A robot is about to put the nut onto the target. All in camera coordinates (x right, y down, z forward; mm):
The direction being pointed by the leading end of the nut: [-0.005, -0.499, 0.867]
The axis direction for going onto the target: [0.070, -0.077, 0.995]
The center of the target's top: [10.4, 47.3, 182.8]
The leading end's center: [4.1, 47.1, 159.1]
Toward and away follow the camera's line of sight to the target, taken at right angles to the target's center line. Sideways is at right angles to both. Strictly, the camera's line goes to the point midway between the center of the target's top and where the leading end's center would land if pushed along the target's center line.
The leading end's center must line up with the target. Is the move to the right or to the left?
Right

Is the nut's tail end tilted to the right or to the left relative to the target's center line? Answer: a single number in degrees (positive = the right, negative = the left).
6

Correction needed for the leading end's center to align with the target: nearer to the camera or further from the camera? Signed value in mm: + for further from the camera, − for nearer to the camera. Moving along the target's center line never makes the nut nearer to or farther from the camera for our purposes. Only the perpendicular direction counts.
2

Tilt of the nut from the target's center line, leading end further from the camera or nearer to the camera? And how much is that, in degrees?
Nearer, 25°
